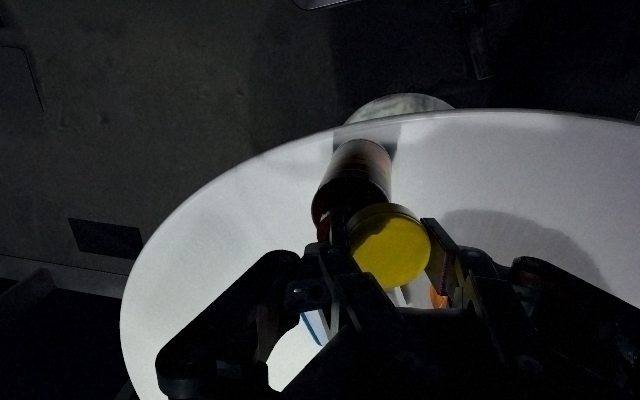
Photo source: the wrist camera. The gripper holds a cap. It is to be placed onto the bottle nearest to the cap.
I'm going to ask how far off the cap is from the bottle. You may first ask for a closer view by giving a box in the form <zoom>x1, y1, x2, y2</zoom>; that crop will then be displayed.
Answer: <zoom>260, 130, 480, 350</zoom>
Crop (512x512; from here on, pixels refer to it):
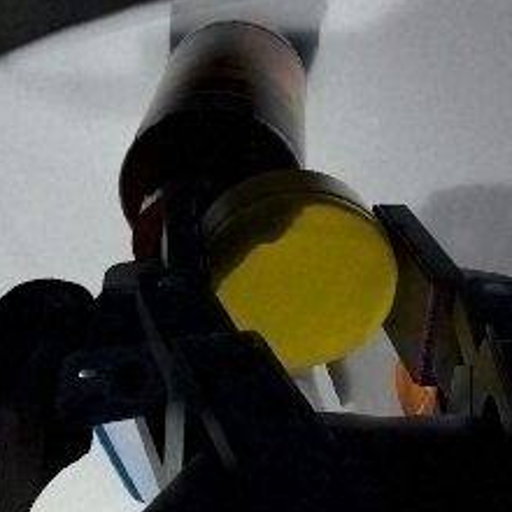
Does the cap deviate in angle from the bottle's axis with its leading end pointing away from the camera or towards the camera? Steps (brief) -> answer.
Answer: Leading end at (285, 252)
10 mm back along its center line: (293, 278)
If it were straight, that would be at (284, 280)
The difference has a component of 2.9 px towards the camera
At about 4.02 px/mm, that's 2.9 / 4.02 = 0.7 mm
Its rear end leans asin(0.7 / 10) = 4° that way, so its leading end points away from the camera
So: Away
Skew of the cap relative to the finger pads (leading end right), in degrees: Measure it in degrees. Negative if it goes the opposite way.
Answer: 0
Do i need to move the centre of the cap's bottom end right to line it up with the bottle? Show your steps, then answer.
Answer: Leading end at (285, 252), bottle at (199, 249)
Gap along the axis ≈ 10.3 mm
Pushed straight on, it lands at (286, 226)
Its miss has a component of 83.4 px right
Scale that way ≈ 4.37 px/mm
Offset = 83.4 / 4.37 = 19.1 mm
So: No
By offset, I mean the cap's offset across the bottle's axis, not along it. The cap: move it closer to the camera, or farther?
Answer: Farther
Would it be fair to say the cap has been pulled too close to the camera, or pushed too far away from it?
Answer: pulled
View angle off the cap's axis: 33°
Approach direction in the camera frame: [0.19, -0.46, 0.87]
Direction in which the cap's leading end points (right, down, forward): [0.00, -0.41, 0.91]
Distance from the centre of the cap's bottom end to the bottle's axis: 21.4 mm
